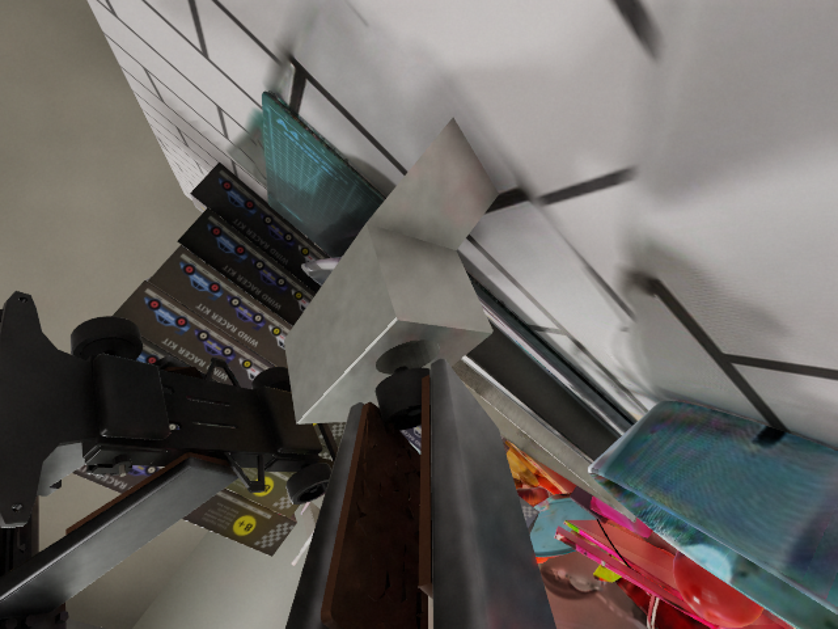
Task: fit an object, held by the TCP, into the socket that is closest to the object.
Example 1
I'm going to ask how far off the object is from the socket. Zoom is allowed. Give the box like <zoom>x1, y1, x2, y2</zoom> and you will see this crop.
<zoom>300, 280, 470, 450</zoom>
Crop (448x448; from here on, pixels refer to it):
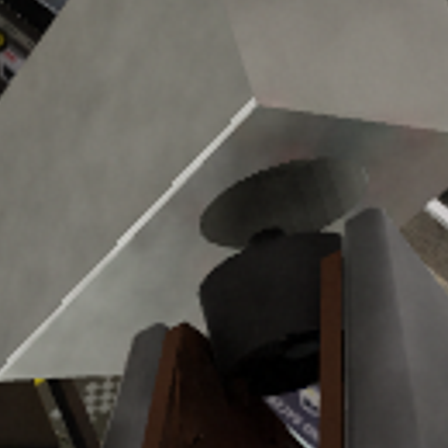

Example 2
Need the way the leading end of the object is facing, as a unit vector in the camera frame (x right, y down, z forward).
[-0.29, -0.80, 0.53]

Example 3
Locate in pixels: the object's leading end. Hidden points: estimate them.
[267, 237]

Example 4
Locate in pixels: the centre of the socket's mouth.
[285, 205]

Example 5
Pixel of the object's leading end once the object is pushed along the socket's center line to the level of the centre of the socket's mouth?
[259, 214]

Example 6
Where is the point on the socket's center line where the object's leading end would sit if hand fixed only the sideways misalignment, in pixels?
[292, 229]

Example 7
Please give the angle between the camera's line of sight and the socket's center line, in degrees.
64

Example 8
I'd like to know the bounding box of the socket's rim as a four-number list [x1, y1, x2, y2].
[200, 157, 368, 248]

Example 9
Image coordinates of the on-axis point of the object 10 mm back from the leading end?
[296, 330]

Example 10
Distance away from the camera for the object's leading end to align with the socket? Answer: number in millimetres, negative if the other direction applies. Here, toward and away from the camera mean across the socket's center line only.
0

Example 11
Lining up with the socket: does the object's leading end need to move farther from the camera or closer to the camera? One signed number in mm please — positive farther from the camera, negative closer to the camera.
0

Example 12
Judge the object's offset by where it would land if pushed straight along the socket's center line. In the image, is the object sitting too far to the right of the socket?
No

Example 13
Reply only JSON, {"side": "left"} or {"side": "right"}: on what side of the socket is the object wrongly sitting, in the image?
{"side": "left"}

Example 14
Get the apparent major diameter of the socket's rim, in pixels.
175

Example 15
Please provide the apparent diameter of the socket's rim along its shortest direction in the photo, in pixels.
76

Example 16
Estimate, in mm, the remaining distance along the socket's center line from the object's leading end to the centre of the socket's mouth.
3 mm
